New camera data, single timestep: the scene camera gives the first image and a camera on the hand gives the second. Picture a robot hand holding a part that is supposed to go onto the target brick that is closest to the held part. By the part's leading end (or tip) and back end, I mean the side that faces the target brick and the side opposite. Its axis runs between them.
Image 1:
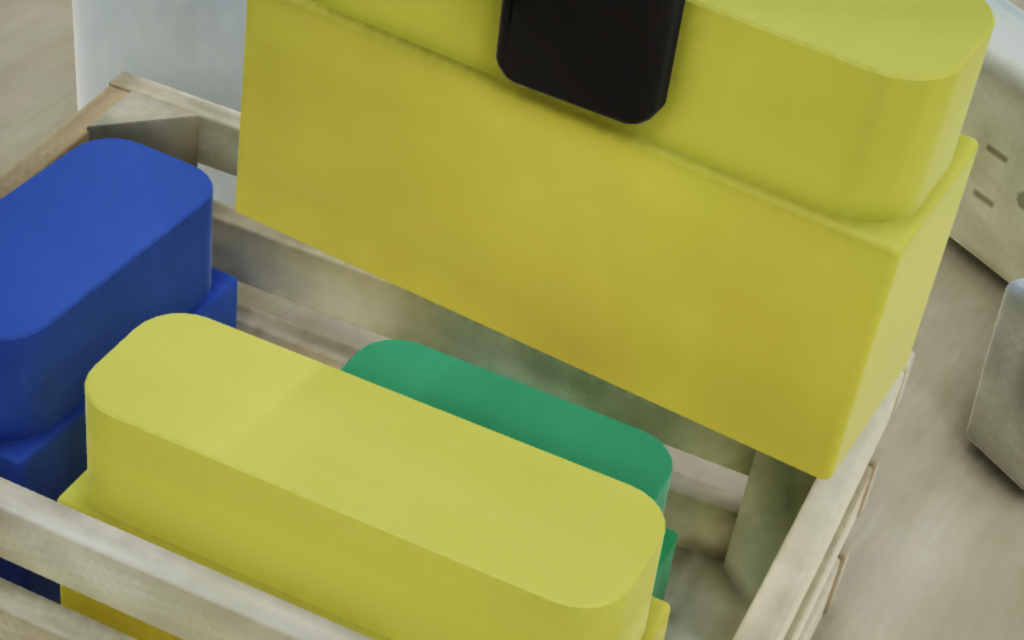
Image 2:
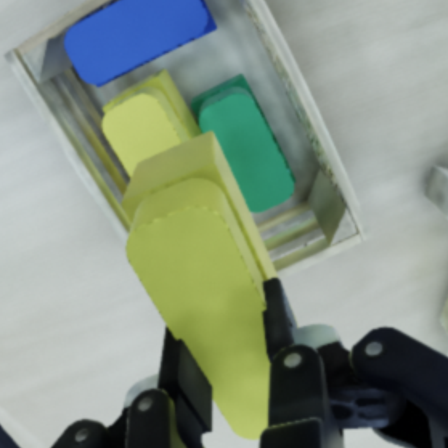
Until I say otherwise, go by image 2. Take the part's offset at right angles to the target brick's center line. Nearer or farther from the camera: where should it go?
nearer
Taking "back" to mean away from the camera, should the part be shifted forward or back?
forward
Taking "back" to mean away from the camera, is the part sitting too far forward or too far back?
too far back
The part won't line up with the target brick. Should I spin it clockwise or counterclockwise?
Spin it 3.6° counterclockwise.
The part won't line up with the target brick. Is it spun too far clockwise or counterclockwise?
It's spun 3.6° too far clockwise.
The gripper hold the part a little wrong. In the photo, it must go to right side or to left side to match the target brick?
Right side
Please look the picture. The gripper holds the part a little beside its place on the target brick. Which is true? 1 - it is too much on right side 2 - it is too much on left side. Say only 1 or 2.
2
